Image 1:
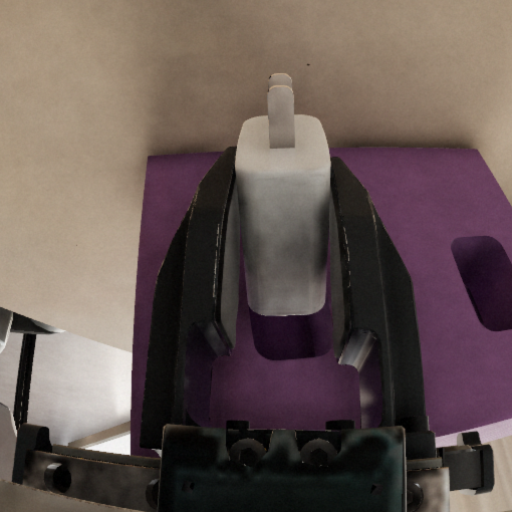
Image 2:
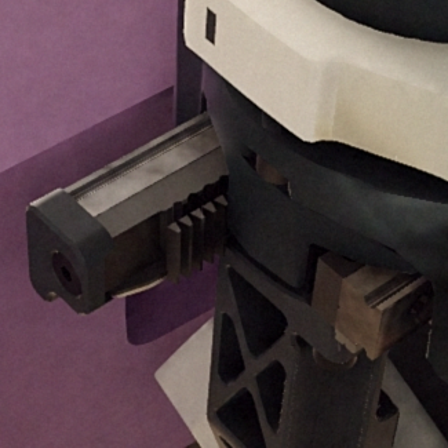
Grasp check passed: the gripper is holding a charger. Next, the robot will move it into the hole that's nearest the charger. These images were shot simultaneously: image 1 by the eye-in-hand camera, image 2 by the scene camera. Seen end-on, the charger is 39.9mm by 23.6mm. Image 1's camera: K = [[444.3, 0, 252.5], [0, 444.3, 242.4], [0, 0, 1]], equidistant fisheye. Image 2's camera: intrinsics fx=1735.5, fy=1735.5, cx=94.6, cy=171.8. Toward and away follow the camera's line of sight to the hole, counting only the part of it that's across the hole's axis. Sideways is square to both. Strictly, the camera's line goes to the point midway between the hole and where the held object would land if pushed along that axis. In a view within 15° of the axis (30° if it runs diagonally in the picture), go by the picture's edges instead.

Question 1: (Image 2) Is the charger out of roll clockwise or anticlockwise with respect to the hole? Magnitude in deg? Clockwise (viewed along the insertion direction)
Clockwise, 8 deg
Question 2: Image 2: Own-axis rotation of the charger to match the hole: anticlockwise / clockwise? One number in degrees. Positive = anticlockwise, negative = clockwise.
8
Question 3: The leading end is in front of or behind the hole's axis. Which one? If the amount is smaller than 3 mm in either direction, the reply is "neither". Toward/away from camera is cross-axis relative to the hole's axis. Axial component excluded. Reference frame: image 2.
Behind
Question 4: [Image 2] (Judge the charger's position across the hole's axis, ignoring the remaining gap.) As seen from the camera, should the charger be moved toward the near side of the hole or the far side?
near
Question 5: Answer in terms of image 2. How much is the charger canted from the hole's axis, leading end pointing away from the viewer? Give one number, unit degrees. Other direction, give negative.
-17
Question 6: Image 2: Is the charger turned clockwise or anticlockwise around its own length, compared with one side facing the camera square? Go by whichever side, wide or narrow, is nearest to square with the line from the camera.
Clockwise
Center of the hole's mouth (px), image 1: (288, 299)
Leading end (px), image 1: (286, 272)
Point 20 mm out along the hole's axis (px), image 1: (294, 264)
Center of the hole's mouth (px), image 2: (192, 261)
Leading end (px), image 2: (231, 315)
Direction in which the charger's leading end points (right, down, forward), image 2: [-0.55, -0.81, 0.19]
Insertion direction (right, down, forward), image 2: [-0.52, -0.71, 0.48]
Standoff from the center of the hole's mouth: 10.4 mm
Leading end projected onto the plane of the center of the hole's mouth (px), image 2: (197, 269)
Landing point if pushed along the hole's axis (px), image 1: (283, 289)
